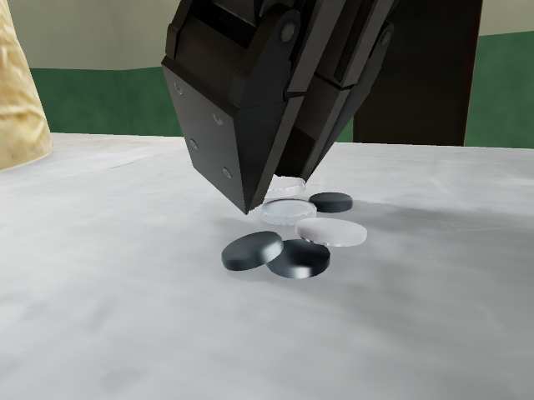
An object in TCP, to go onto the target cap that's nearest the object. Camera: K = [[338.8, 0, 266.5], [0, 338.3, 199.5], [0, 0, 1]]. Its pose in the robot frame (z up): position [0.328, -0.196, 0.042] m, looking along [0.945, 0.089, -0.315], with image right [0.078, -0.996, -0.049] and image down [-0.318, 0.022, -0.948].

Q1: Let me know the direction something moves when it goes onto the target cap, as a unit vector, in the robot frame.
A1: [0.00, 0.00, -1.00]
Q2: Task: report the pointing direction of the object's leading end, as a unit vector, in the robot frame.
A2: [-0.04, -0.04, -1.00]
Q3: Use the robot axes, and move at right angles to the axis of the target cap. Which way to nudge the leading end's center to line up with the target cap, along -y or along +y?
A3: -y
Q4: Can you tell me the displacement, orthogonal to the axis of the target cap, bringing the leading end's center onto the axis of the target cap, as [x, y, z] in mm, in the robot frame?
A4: [0.7, -3.5, 0.0]
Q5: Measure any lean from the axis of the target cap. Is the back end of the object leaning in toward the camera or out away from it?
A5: away
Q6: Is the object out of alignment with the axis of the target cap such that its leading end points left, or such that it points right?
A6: right
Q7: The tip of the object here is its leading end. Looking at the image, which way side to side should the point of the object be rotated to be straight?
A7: Left
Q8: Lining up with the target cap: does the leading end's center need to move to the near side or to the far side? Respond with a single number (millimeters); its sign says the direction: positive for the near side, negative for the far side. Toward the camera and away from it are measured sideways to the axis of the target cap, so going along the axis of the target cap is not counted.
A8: -0.6
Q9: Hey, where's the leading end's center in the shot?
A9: (276, 190)
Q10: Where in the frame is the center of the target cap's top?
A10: (287, 206)
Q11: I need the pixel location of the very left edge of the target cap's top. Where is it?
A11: (258, 207)
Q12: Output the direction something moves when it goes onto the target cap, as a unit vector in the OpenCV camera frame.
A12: [0.05, 0.95, 0.31]
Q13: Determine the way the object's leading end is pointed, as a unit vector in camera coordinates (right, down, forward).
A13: [0.09, 0.96, 0.27]
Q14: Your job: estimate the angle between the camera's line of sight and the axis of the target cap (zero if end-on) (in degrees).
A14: 70
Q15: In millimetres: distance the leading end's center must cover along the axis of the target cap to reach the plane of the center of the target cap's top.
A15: 6.1 mm
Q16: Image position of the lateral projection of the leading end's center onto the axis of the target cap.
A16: (287, 189)
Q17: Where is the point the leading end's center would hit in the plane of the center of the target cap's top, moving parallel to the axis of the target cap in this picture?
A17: (277, 207)
